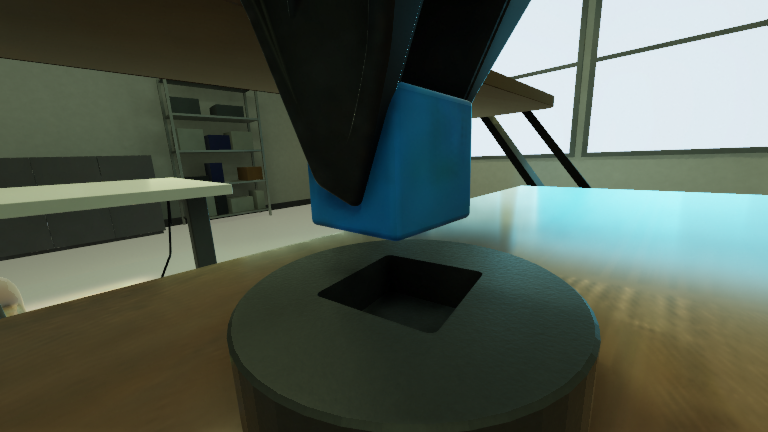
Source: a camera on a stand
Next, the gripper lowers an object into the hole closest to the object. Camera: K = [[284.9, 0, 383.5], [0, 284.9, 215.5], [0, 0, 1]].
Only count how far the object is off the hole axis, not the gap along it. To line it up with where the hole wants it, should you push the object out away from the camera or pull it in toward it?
Push out

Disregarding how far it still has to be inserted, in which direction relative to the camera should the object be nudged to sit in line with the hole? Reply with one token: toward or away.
away

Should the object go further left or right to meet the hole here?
right
